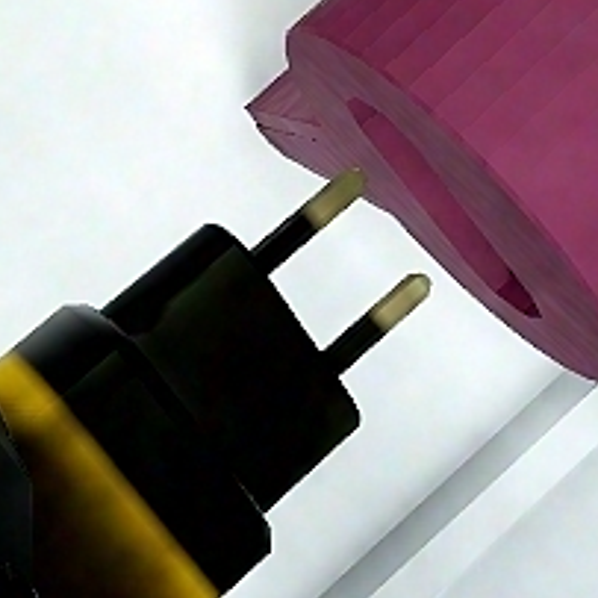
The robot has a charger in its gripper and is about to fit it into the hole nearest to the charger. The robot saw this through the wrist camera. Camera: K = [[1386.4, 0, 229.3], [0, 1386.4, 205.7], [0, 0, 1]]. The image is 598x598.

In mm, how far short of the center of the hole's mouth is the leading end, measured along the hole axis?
6 mm
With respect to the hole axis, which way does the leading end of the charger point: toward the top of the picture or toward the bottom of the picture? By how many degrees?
Down, 1 degree
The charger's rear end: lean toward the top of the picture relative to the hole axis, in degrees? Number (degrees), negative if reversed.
+1
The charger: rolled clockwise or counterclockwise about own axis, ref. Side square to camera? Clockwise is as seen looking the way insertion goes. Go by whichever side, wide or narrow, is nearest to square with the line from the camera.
Clockwise
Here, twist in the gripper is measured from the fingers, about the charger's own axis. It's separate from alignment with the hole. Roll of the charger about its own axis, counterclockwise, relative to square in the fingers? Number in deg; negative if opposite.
-6
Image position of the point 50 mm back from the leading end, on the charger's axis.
(100, 485)
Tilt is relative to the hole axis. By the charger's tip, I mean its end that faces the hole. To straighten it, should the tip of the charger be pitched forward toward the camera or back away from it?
The tip should be pitched forward toward the camera.
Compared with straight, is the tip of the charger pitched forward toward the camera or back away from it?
The tip is pitched back away from the camera.
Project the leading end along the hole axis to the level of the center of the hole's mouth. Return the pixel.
(429, 195)
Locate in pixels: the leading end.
(394, 227)
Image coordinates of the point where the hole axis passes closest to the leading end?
(408, 242)
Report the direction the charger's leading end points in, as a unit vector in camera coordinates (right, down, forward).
[0.75, -0.63, 0.22]
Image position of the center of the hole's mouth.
(443, 210)
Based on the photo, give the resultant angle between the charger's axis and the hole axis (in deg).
7 degrees
